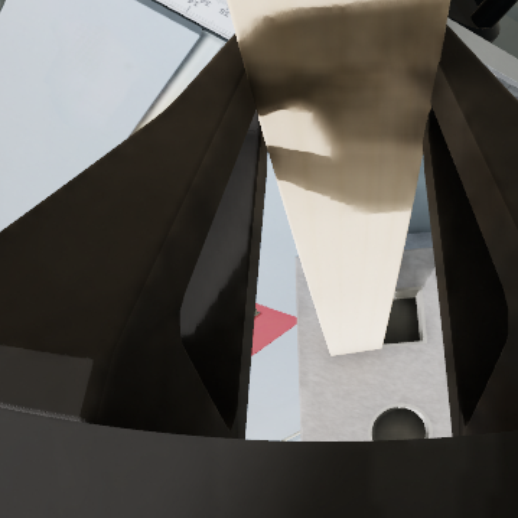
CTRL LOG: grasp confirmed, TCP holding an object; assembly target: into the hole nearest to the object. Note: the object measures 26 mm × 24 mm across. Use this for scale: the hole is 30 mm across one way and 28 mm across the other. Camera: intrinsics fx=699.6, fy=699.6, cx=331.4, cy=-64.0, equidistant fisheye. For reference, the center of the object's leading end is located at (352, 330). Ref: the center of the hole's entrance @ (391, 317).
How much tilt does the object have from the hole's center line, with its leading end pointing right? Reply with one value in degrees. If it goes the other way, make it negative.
-1
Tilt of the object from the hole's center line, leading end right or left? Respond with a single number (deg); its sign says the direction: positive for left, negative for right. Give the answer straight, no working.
1
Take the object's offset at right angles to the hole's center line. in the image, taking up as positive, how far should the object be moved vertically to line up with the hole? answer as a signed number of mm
+6.3 mm
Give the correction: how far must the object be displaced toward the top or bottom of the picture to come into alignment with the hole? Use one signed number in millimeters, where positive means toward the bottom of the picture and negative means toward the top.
-6.3 mm
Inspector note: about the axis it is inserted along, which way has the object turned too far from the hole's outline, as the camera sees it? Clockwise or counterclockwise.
counterclockwise
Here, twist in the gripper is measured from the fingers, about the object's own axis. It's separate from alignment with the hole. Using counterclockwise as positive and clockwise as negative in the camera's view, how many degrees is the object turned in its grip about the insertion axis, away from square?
+8°
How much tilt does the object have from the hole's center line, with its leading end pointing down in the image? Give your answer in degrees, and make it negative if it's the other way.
1
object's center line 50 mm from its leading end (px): (351, 313)
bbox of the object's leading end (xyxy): [324, 304, 382, 356]
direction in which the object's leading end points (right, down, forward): [0.04, 0.66, 0.75]
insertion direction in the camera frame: [0.05, 0.65, 0.76]
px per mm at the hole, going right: 2.0
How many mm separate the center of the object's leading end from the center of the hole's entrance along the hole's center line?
Hard to tell from nearly end-on: about 0 to 33 mm. A look from the side would settle it.
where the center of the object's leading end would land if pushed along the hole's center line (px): (352, 330)
